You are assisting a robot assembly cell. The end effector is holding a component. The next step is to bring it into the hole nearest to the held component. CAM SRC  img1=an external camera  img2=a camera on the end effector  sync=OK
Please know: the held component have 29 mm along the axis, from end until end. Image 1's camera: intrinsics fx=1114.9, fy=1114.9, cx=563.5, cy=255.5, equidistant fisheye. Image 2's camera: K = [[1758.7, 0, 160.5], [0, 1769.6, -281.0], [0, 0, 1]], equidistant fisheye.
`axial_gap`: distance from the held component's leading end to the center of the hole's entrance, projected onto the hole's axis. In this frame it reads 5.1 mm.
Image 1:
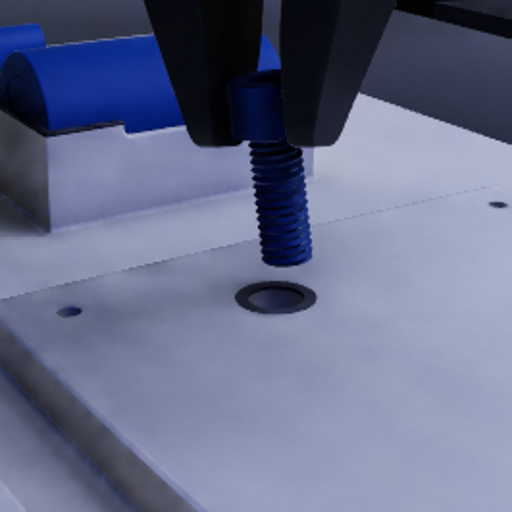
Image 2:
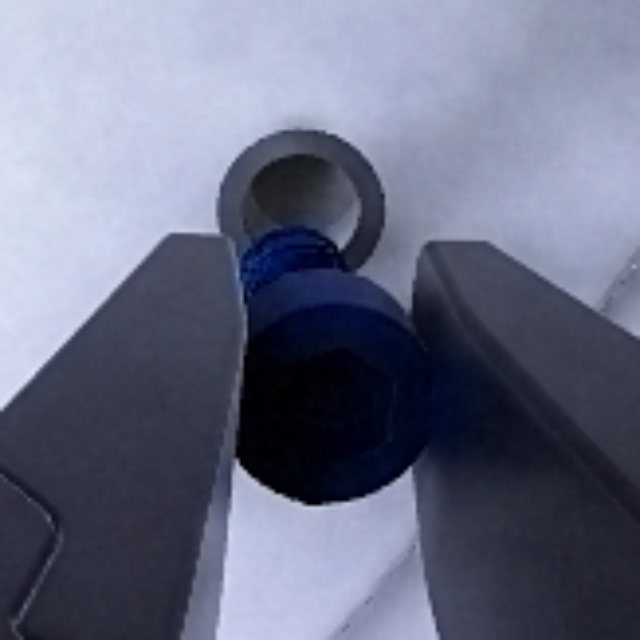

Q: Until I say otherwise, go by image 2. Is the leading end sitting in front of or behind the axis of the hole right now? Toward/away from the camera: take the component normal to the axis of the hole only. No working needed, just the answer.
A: behind
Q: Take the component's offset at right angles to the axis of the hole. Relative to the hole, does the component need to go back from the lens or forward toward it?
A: Forward toward the lens, 4 mm.
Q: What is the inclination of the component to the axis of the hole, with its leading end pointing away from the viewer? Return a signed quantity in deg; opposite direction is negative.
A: 2.7
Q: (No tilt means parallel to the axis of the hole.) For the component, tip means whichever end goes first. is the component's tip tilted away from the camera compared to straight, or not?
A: yes
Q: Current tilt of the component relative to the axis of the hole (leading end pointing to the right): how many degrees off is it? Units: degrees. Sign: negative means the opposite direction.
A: -6.4
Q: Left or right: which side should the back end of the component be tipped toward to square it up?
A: Left
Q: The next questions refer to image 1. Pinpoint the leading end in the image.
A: [287, 258]
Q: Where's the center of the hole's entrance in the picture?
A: [276, 297]
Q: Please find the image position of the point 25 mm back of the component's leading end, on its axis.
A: [271, 100]
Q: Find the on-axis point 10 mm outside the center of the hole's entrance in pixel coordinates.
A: [276, 235]
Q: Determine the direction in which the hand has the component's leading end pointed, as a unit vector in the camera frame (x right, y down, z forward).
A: [0.02, 0.93, 0.37]
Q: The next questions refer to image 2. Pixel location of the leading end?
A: [291, 277]
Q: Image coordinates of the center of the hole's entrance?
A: [301, 211]
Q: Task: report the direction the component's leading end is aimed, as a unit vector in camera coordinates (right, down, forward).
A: [-0.01, 0.05, 1.00]
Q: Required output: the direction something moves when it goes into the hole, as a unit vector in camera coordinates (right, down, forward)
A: [0.11, 0.01, 0.99]
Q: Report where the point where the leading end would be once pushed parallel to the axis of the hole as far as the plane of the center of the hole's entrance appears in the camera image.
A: [294, 257]
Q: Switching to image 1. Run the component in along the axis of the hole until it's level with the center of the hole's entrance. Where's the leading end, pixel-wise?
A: [287, 288]
